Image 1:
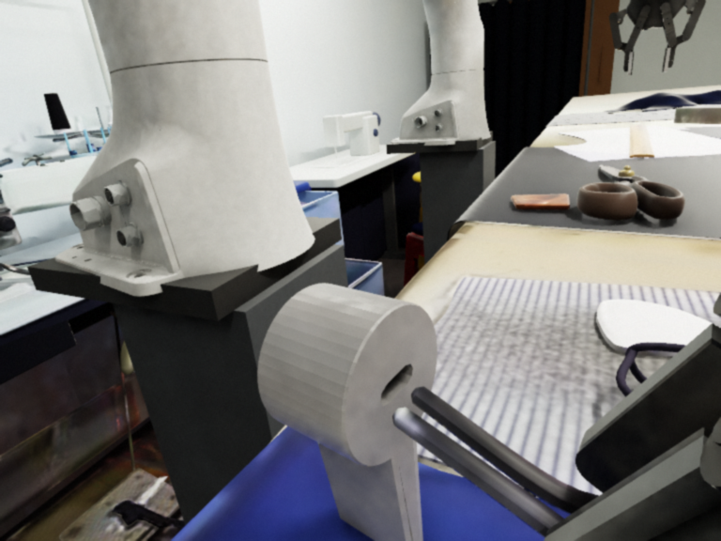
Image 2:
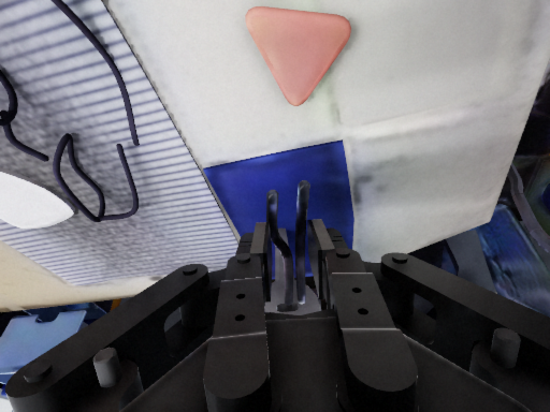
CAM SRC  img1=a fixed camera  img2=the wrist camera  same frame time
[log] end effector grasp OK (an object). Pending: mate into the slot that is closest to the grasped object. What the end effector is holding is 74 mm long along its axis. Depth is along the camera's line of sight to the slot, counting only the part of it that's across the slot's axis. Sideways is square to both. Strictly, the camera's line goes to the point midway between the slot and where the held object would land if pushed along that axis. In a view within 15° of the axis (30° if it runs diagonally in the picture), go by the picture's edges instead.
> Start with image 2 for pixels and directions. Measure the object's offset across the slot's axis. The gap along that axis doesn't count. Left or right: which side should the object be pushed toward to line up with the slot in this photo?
left
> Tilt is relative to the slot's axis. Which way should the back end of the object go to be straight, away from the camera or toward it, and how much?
Toward the camera, 20 degrees.
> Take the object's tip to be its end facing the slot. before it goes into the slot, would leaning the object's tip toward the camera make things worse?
yes
